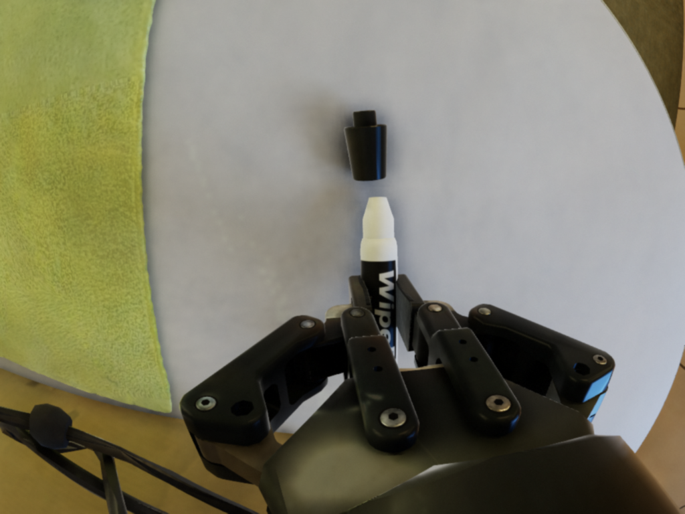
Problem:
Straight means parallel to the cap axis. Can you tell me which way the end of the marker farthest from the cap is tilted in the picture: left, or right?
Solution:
Left
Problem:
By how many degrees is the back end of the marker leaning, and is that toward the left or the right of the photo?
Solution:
3°, toward the left.
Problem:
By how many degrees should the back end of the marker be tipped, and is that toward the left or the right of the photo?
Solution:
3°, toward the right.
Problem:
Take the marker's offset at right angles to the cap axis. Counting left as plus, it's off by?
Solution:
-3.0 mm
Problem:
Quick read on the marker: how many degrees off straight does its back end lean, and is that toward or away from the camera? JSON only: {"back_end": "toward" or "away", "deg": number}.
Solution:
{"back_end": "toward", "deg": 17}
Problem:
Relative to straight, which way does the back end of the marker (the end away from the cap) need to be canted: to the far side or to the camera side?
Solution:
Far side
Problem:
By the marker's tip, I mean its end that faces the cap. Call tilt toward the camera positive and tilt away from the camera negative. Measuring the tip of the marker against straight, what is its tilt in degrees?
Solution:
-17°
